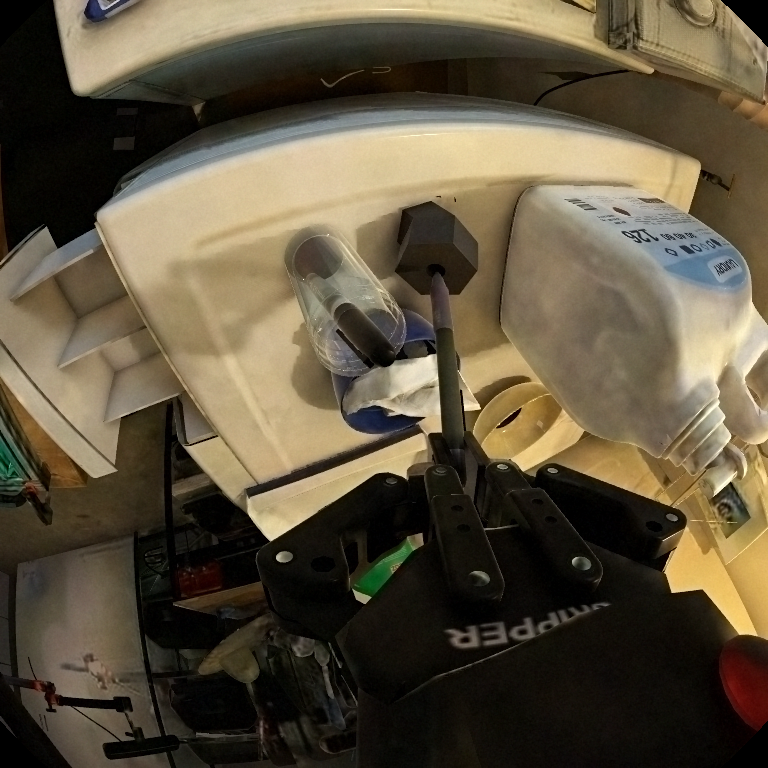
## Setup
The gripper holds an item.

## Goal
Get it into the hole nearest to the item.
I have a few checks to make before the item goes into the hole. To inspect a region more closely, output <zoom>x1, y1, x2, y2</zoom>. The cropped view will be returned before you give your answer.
<zoom>380, 240, 480, 340</zoom>
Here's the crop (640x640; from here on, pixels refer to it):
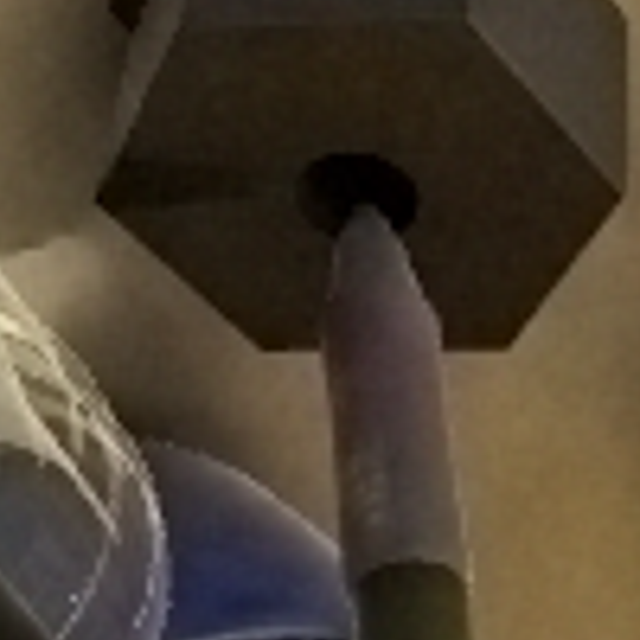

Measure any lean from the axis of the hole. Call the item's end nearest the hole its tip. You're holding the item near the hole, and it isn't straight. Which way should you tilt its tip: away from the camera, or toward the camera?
toward

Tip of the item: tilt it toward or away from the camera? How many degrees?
Toward, 3.1°

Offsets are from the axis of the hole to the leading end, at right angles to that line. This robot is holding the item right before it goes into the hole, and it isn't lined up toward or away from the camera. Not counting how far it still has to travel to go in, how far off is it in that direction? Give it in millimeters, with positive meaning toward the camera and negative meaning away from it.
+4 mm

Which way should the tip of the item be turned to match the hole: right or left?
Right

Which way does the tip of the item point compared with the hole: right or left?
Left

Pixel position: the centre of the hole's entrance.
[355, 198]

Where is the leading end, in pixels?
[363, 212]

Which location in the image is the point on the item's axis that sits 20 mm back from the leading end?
[381, 357]

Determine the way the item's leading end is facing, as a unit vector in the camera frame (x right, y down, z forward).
[0.01, -0.87, 0.49]

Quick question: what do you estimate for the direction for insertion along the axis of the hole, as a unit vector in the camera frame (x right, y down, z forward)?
[0.17, -0.88, 0.43]

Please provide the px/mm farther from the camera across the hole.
6.9

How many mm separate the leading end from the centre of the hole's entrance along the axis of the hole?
6 mm

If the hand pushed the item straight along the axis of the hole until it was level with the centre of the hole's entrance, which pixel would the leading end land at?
[368, 171]

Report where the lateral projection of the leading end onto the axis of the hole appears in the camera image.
[350, 239]
